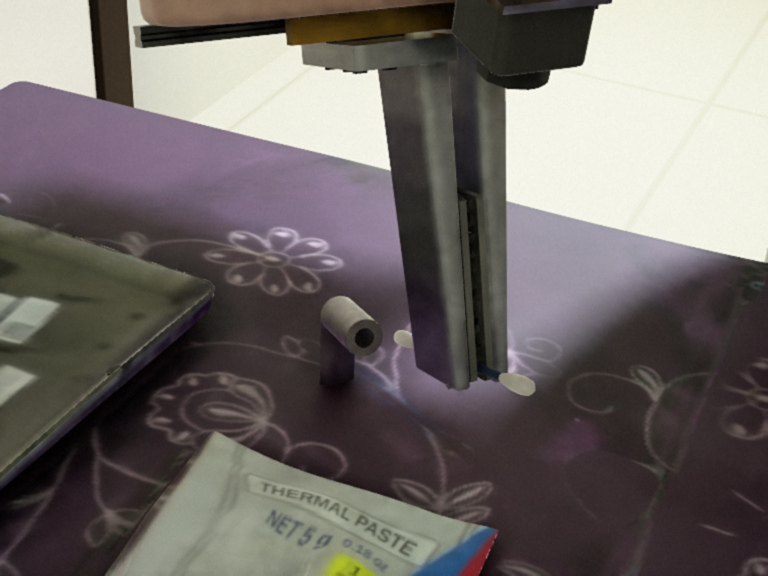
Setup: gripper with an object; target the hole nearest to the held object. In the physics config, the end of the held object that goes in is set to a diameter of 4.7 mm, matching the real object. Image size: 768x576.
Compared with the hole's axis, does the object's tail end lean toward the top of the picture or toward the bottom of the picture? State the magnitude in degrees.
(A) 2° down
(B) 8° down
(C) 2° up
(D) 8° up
D
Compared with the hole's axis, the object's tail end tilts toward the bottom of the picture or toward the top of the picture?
Up
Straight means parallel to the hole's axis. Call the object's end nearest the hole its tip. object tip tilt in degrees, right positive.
-3
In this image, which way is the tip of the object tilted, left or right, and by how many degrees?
Left, 3 degrees
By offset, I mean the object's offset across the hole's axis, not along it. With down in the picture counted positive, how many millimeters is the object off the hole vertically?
-5.7 mm
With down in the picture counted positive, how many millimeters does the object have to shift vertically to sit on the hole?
5.7 mm
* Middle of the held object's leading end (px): [397, 335]
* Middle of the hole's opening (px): [364, 338]
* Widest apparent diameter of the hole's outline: 21 px
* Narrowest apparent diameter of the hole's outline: 18 px
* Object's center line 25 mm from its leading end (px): [433, 350]
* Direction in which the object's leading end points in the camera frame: [-0.40, -0.13, 0.91]
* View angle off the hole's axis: 27°
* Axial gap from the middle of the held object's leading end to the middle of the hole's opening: 16.6 mm
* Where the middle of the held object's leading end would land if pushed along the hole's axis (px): [377, 318]
